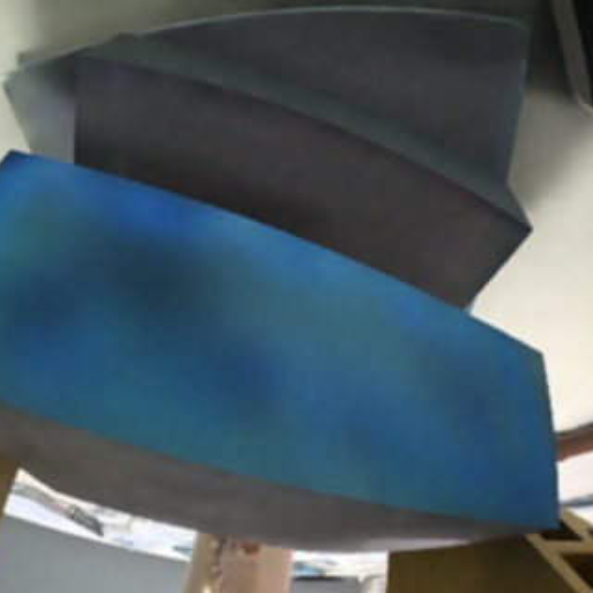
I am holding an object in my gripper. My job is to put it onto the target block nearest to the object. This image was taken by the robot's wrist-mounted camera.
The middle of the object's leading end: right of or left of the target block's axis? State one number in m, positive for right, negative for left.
-0.0006
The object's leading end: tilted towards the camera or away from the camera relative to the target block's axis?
towards
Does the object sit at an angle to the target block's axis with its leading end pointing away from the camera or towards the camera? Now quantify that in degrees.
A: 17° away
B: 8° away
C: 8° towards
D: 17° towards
C
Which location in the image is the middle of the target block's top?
(271, 265)
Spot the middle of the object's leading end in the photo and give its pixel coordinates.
(247, 382)
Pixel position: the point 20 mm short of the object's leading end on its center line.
(225, 497)
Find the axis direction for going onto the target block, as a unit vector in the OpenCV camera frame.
[0.19, -0.79, 0.58]
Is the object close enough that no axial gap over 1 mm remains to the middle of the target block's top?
no
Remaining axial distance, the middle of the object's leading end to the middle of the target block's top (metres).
0.0297 m
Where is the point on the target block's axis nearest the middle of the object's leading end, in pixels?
(251, 381)
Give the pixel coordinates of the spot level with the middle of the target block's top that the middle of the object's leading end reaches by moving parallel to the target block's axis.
(268, 267)
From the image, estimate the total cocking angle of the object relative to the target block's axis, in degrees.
8°
